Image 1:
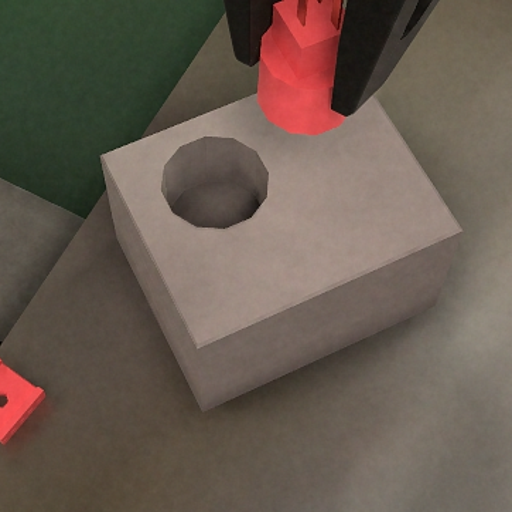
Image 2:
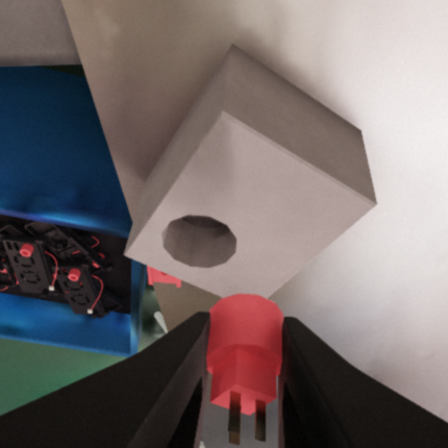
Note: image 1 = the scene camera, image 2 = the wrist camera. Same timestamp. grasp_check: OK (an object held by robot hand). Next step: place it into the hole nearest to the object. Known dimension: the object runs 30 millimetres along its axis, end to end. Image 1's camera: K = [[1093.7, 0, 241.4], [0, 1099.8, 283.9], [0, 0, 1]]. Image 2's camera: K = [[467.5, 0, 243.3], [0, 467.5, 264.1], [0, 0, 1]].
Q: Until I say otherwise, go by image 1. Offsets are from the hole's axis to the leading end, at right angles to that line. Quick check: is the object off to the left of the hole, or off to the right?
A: It's off to the right.
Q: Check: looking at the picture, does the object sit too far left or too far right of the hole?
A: Too far right
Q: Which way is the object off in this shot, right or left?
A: It's off to the right.
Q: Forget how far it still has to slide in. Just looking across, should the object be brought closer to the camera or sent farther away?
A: farther away
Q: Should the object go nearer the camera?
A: No
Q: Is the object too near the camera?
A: Yes
